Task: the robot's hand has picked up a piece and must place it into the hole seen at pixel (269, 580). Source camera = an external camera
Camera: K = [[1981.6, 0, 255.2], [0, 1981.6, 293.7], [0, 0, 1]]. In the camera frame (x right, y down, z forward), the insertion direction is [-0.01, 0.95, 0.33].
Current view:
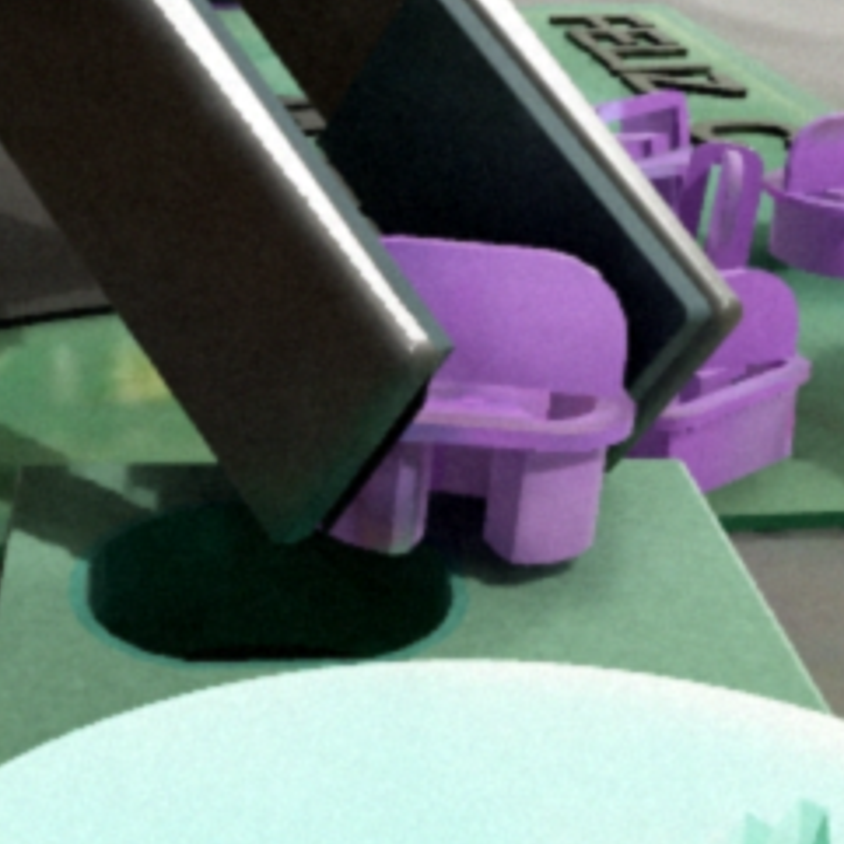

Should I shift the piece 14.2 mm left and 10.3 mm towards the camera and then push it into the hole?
No. Tilt the piece's back end 4.8 deg left and 5.4 deg towards the camera, pivoting on its leading end. Then make that move, and guide it straight in.
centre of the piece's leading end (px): [442, 509]
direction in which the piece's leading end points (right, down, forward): [-0.09, 0.97, 0.24]
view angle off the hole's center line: 62.8 deg
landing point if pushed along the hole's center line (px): [442, 529]
